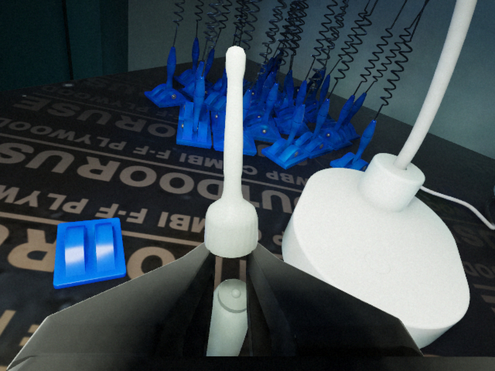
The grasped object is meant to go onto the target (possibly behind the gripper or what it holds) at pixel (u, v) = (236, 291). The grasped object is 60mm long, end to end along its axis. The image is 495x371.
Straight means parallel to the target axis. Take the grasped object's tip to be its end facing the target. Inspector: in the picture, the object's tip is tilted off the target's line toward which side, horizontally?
Right

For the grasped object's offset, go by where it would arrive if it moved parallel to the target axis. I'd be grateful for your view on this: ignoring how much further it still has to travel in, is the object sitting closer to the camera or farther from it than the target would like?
farther

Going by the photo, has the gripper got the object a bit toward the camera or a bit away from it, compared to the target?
A bit away from the camera, 1 mm.

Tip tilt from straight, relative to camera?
10° toward the camera.

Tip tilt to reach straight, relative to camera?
10° away from the camera.
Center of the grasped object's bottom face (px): [231, 241]
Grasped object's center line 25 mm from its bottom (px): [232, 173]
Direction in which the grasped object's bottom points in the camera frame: [-0.04, 0.91, 0.41]
